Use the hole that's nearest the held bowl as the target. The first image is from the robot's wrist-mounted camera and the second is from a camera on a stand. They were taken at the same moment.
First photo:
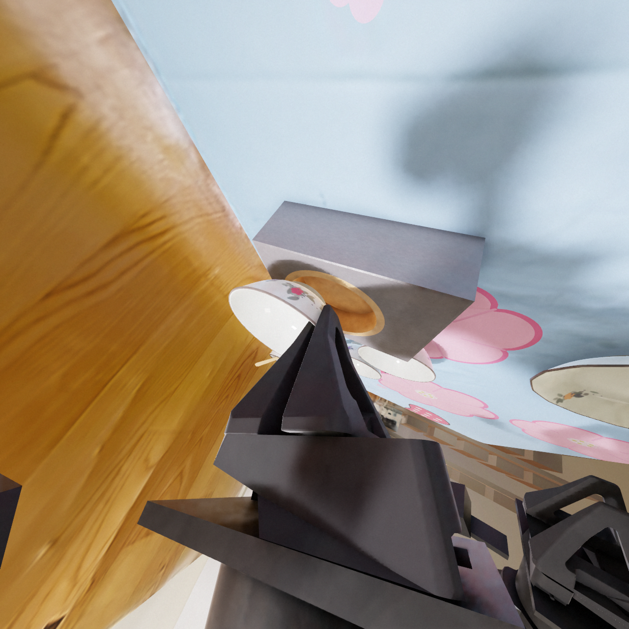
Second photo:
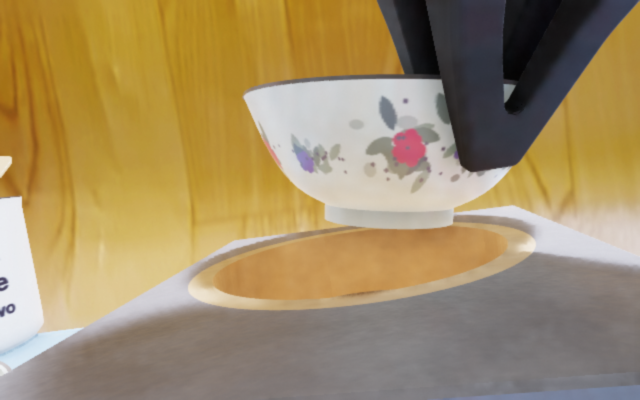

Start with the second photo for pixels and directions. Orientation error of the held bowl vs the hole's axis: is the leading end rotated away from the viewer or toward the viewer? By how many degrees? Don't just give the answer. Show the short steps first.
If it were straight, the held bowl would be seen about 82° from end-on
It's seen about 82° from end-on
Its back end leans 82 - 82 = 0°
=> 0°
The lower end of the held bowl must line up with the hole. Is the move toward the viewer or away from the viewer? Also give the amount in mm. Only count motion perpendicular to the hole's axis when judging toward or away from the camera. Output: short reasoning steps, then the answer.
The second photo: leading end at [387, 219], hole at [356, 253]
The first photo: leading end at [304, 299], hole at [330, 308]
Let g be the gap along the axis, d the offset away from the second photo's camera, and s the offset to the right in the second photo
s ≈ 10.5 mm
In the second photo it looks 9.4 mm out along the axis: 0.98 g + 0.2 d - 0.01 s = 9.4
In the first photo it looks -22.3 mm across the axis (right is positive): -0.95 d - 0.32 s = -22.3
Solving: g = 5.6 mm, d = 19.9 mm
=> toward, 19.9 mm
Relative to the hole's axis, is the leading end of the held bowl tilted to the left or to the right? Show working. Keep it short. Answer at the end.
Leading end at [387, 219]
30 mm back along its center line: [390, 123]
If it were straight, that would be at [374, 124]
The difference has a component of 16.1 px to the right
At about 3.26 px/mm, that's 16.1 / 3.26 = 4.9 mm
Its back end leans asin(4.9 / 30) = 9° that way, so its leading end points to the left
=> left
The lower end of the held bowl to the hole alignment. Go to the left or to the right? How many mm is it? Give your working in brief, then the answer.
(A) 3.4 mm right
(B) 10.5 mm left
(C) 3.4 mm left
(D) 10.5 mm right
Leading end at [387, 219], hole at [356, 253]
Gap along the axis ≈ 5.6 mm
Pushed straight in, it lands at [389, 236]
Its miss has a component of 35.6 px to the right
Scale that way ≈ 3.39 px/mm
Offset = 35.6 / 3.39 = 10.5 mm
=> B
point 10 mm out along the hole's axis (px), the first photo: [325, 317]
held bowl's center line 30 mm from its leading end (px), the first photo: [285, 327]
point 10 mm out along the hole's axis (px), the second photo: [351, 218]
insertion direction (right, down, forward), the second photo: [0.15, 0.99, 0.08]
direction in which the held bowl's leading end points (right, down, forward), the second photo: [-0.02, 1.00, 0.09]
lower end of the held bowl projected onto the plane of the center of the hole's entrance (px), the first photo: [307, 294]
